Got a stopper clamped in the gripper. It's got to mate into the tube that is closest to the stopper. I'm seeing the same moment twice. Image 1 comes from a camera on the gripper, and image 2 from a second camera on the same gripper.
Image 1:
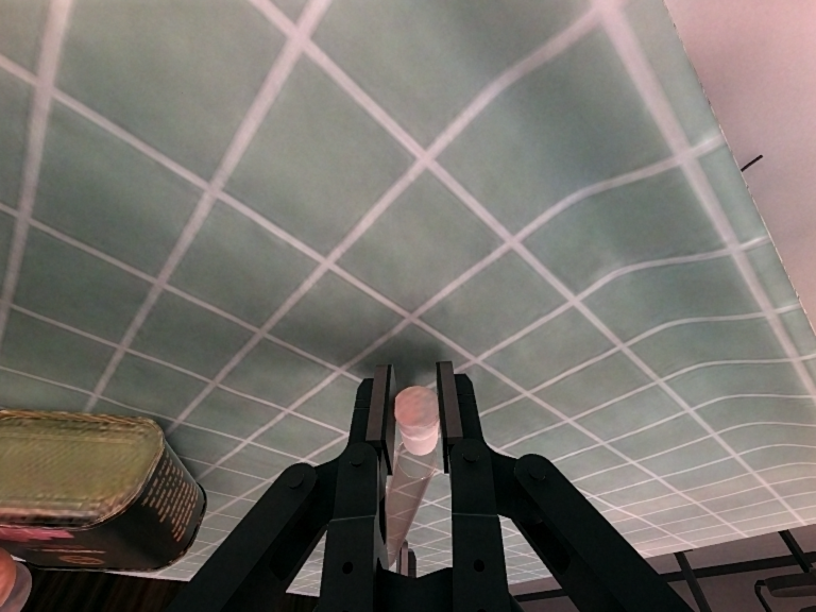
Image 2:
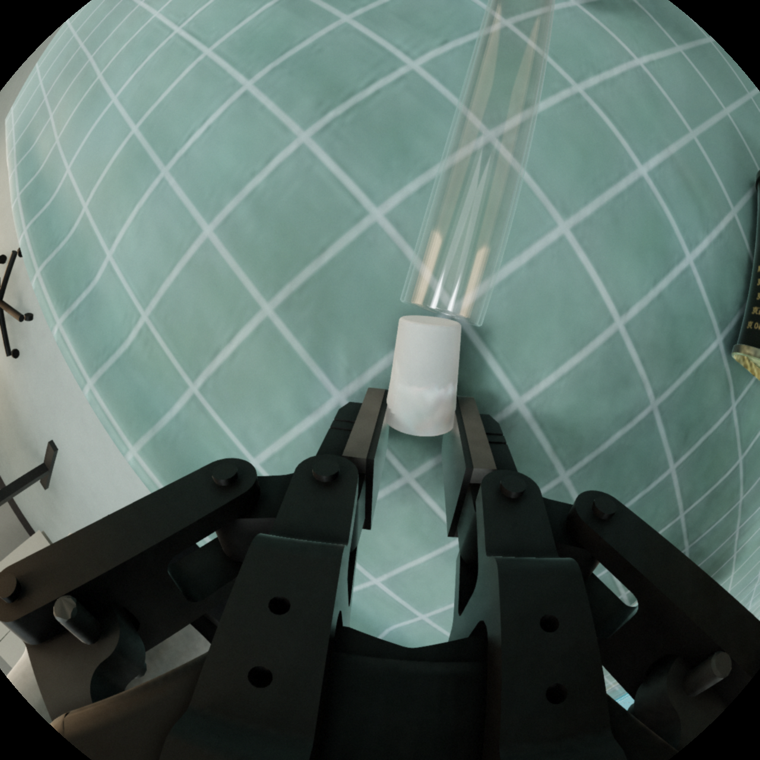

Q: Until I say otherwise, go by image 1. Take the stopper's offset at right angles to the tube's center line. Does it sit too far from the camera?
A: Yes.
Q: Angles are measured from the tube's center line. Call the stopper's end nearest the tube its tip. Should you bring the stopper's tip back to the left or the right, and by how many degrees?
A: The left, 12°
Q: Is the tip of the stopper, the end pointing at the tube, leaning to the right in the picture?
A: Yes
